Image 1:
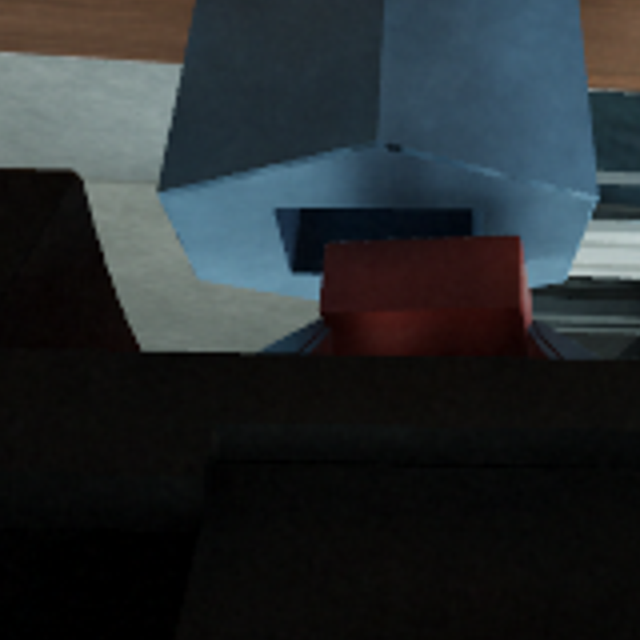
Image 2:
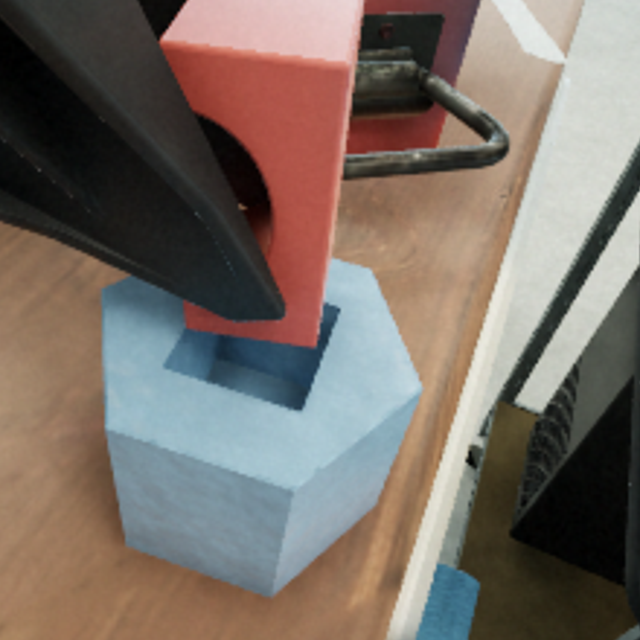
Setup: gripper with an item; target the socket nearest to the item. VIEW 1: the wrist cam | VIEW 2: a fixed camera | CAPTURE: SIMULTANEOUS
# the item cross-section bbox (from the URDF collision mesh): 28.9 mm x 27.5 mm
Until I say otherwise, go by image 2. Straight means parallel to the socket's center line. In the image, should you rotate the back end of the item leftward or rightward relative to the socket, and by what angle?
Rightward, 3.0°
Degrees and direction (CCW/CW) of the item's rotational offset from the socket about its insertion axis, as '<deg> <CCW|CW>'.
8.9 CCW
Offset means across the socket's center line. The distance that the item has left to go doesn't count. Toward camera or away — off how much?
8.6 mm away from the camera.
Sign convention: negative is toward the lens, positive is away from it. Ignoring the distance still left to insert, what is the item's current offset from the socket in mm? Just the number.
8.6
